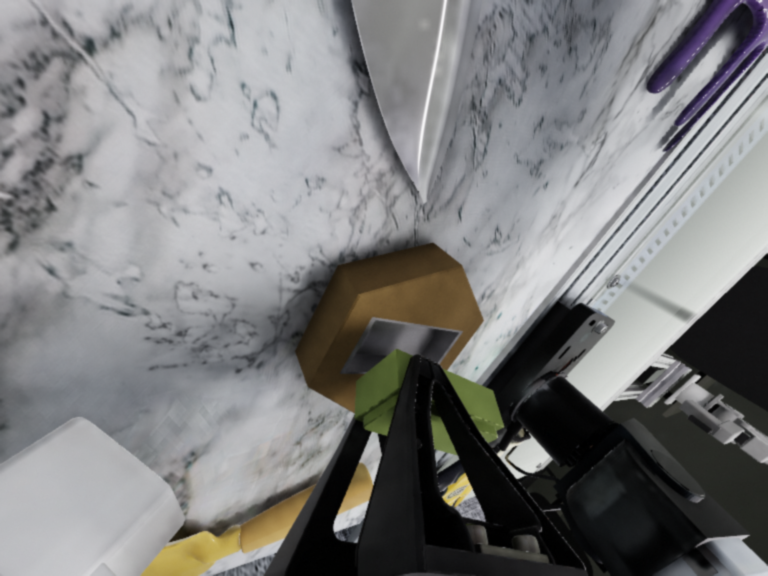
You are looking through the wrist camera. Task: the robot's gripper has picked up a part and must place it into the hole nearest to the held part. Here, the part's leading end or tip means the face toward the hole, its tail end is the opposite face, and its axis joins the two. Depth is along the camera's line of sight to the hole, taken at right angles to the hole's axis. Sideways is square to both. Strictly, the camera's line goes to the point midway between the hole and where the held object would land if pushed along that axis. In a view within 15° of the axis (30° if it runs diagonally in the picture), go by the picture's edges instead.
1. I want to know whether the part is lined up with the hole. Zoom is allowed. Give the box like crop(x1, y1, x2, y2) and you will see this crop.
crop(250, 230, 540, 520)
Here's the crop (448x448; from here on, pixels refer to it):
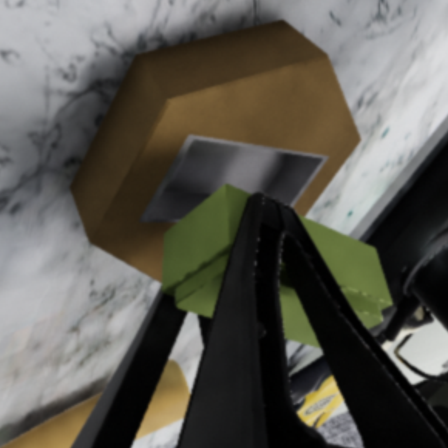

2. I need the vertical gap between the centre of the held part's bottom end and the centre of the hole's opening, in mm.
23.3 mm

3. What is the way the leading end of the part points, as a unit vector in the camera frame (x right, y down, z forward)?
[-0.03, -0.68, 0.74]

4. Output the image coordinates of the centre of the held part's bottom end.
x=272, y=240

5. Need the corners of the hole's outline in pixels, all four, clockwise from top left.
x=193, y=139, x=323, y=158, x=278, y=220, x=146, y=218

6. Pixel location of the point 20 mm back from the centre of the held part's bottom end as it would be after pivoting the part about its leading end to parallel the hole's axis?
x=310, y=293

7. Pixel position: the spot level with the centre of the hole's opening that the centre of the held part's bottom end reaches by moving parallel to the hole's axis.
x=237, y=190

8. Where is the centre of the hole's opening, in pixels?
x=242, y=186

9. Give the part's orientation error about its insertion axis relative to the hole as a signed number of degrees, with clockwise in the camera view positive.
4°

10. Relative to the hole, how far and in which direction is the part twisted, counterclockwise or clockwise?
It's twisted 4° clockwise.

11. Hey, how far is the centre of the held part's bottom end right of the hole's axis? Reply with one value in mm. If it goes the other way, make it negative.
-2.5

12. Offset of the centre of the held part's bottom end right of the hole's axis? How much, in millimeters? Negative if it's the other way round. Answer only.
-2.5

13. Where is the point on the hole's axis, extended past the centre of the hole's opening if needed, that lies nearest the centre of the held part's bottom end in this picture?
x=279, y=235

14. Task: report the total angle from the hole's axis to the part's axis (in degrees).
26 degrees
